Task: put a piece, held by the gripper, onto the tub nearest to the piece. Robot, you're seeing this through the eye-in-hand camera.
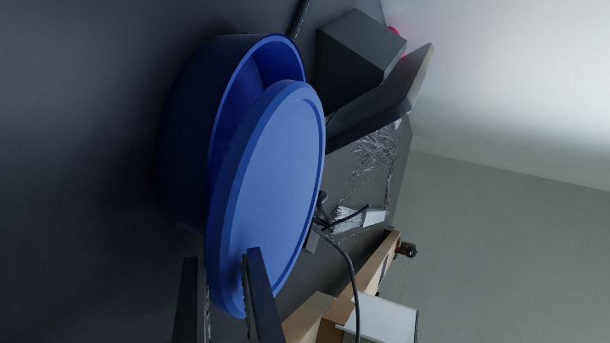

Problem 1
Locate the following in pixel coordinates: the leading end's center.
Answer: (269, 194)
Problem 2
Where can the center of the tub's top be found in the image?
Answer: (267, 144)
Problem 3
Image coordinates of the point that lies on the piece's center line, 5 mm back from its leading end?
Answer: (279, 197)
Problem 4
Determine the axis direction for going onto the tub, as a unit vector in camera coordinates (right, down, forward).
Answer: [-0.94, -0.22, 0.28]
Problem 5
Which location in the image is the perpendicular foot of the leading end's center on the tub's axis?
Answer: (279, 146)
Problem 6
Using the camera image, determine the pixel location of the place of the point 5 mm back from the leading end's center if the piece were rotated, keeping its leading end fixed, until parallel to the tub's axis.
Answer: (279, 197)
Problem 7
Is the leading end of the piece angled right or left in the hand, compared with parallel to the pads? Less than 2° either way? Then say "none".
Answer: Left
